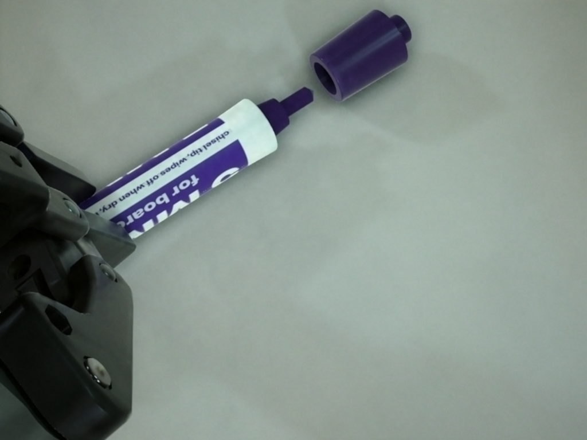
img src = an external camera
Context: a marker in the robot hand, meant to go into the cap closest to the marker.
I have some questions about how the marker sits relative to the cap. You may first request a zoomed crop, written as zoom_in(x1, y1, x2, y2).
zoom_in(200, 10, 380, 190)
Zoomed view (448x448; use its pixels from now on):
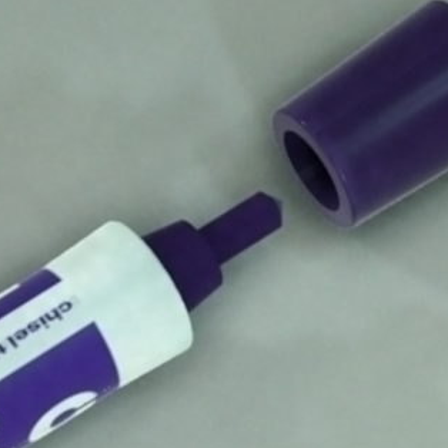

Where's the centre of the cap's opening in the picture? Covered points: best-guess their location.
(311, 171)

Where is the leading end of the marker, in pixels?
(282, 201)

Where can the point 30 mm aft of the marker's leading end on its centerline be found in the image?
(72, 333)

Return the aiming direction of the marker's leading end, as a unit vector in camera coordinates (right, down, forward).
[0.80, -0.54, 0.25]

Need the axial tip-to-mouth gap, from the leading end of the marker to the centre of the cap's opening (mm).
5.7 mm

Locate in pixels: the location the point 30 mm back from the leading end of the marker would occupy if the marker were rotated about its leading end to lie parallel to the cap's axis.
(72, 340)

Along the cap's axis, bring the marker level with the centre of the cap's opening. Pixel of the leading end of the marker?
(321, 175)

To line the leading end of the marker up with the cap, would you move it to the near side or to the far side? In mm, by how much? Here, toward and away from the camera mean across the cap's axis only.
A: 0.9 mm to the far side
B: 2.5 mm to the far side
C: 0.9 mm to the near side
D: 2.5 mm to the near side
B

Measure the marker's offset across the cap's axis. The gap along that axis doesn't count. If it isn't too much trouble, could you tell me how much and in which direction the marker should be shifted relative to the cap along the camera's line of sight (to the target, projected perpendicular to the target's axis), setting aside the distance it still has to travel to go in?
2.5 mm away from the camera

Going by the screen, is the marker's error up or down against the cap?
The error is down on the screen.

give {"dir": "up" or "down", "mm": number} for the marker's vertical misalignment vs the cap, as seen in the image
{"dir": "down", "mm": 1.1}

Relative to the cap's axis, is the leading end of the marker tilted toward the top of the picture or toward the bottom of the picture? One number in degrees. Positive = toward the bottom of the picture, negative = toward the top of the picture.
1

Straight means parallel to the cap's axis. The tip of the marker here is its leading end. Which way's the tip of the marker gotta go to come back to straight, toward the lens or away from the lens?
Toward

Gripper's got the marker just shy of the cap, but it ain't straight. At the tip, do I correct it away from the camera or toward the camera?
Toward

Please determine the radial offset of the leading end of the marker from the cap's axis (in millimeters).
2.7 mm
